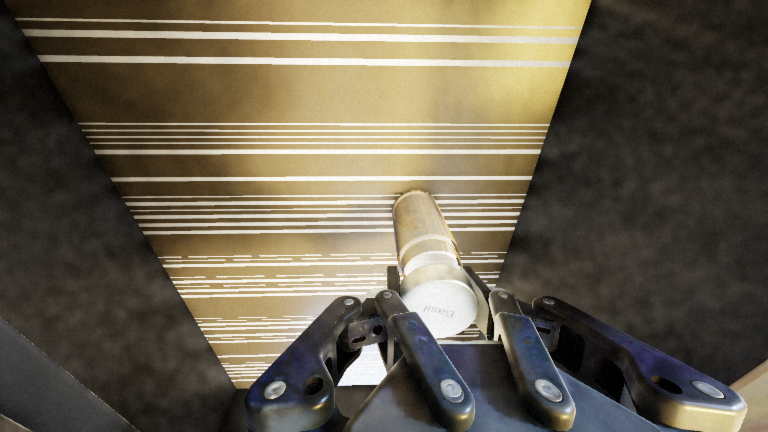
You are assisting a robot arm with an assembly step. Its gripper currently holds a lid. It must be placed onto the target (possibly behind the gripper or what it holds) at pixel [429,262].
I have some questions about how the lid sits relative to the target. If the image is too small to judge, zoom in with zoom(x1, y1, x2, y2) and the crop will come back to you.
zoom(360, 210, 500, 350)
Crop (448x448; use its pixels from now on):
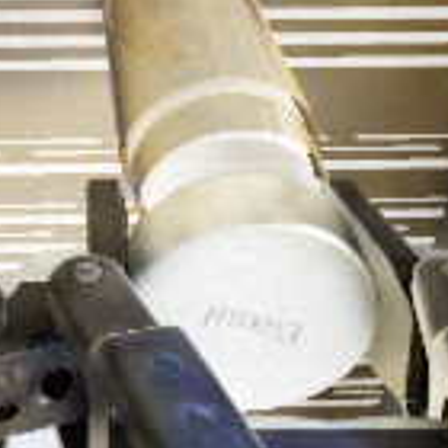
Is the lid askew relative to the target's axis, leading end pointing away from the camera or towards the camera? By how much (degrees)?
away, 6 deg
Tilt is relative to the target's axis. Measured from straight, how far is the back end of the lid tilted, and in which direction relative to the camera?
6°, toward the camera
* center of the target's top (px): (221, 166)
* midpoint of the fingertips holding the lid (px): (216, 215)
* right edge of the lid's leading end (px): (355, 240)
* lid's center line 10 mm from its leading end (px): (248, 307)
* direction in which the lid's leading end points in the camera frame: [0.00, -0.42, 0.91]
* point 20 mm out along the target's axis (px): (241, 235)
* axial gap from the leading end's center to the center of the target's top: 27 mm
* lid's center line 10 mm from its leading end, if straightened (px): (249, 311)
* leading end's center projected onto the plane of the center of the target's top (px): (211, 170)
